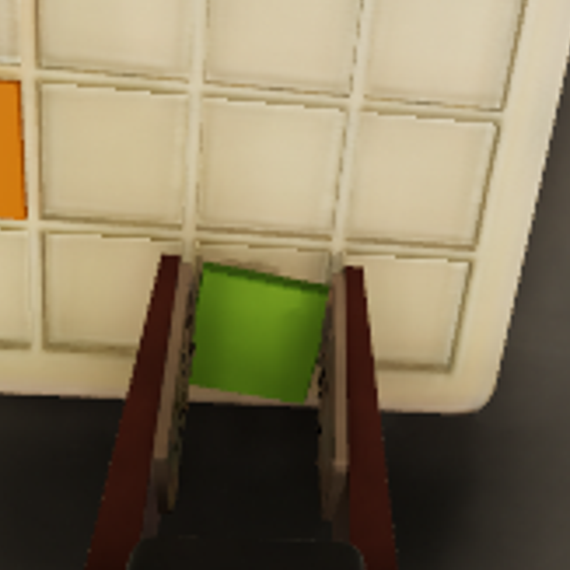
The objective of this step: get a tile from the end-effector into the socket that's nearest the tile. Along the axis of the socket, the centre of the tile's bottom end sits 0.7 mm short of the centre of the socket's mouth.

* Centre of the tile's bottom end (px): (256, 330)
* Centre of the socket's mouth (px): (257, 306)
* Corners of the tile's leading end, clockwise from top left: (203, 260), (333, 286), (304, 393), (181, 372)
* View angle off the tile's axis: 29°
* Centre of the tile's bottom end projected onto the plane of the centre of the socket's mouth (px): (256, 328)
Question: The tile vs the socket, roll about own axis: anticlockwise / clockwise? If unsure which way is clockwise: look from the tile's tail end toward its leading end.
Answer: Clockwise
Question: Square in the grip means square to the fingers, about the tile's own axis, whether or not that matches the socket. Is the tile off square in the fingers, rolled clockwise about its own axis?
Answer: Yes
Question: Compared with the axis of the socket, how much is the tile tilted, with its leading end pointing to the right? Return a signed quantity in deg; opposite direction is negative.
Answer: 0
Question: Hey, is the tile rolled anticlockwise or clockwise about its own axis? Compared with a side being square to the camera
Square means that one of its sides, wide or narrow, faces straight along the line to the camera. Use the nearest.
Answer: Clockwise
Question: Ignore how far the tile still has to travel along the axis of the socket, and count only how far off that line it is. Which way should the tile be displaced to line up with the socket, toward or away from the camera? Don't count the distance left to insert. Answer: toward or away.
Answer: toward
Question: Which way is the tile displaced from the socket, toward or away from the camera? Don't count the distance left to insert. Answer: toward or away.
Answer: away
